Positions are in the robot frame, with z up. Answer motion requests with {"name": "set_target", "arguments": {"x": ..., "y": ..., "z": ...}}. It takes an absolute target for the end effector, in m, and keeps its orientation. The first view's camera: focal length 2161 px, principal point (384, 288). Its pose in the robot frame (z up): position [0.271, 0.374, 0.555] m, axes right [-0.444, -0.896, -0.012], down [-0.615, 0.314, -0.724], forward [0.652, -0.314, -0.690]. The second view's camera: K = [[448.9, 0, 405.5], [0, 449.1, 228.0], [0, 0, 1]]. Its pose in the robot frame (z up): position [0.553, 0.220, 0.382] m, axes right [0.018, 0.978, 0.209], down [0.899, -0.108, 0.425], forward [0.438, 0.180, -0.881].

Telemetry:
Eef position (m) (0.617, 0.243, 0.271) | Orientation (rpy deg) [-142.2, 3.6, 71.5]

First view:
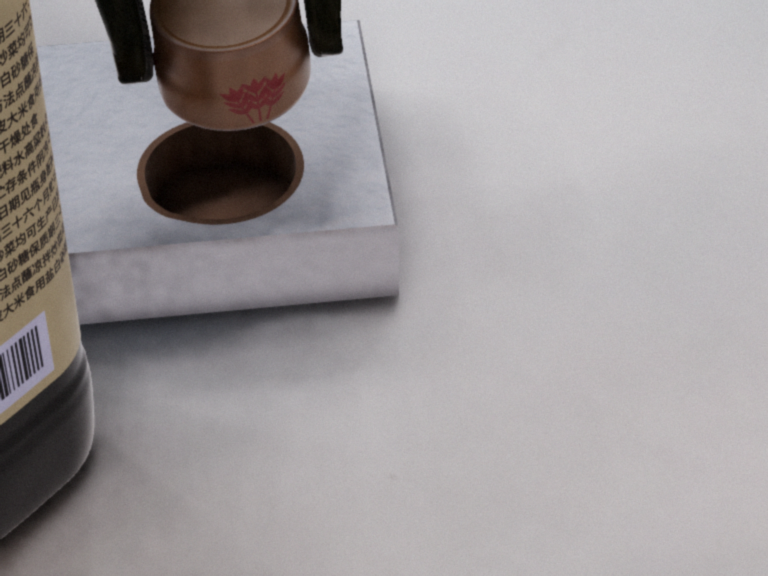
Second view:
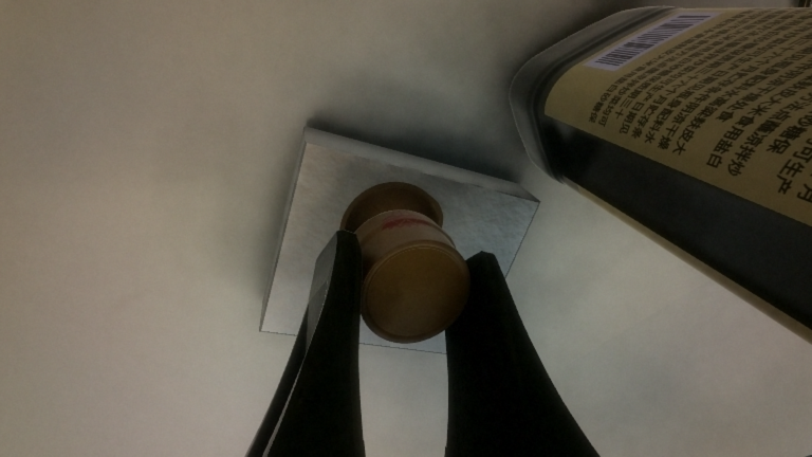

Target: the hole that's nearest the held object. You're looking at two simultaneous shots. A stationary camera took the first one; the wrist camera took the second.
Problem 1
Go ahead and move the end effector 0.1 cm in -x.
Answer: {"name": "set_target", "arguments": {"x": 0.616, "y": 0.243, "z": 0.271}}
